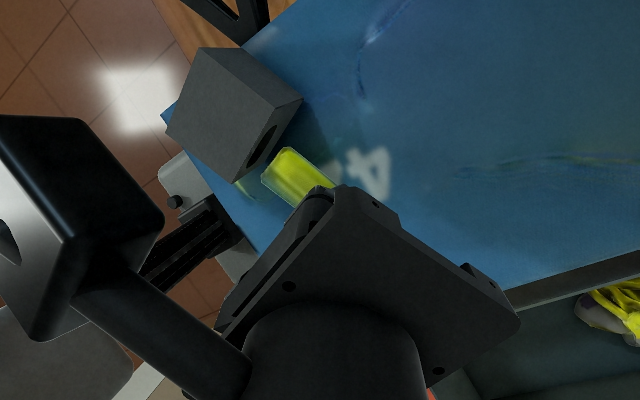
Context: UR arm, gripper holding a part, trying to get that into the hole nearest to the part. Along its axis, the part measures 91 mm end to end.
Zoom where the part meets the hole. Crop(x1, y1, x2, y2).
crop(200, 110, 320, 230)
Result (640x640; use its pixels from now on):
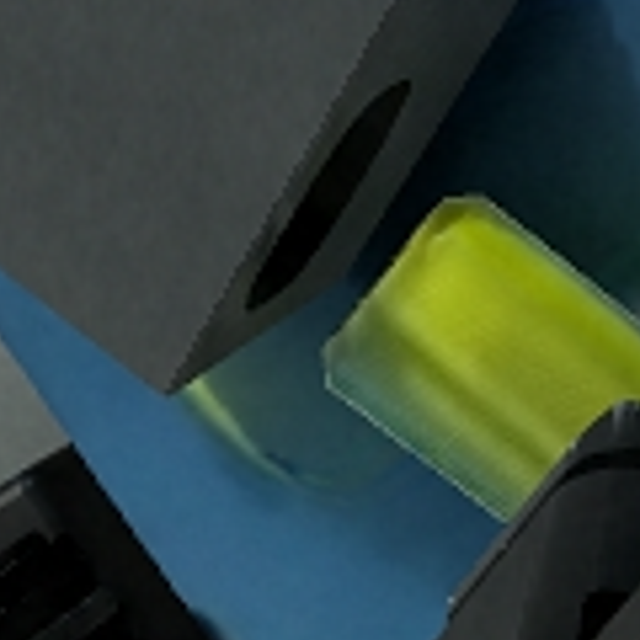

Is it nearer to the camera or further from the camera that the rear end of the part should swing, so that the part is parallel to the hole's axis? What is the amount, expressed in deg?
Nearer, 10.8 deg

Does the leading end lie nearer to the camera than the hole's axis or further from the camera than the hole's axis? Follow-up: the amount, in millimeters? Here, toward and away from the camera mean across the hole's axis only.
Hard to tell from this view: probably between 5.0 mm nearer and 6.0 mm further. I'd look again from closer, or from another side.

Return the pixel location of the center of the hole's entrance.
(327, 198)

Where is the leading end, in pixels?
(381, 275)

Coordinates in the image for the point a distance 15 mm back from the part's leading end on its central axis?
(492, 362)

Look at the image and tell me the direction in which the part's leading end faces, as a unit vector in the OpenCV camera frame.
[-0.77, -0.60, -0.21]

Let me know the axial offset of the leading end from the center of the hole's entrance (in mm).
9.1 mm

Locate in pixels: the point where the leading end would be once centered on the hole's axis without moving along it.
(395, 252)

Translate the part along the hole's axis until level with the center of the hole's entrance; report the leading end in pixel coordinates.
(313, 222)
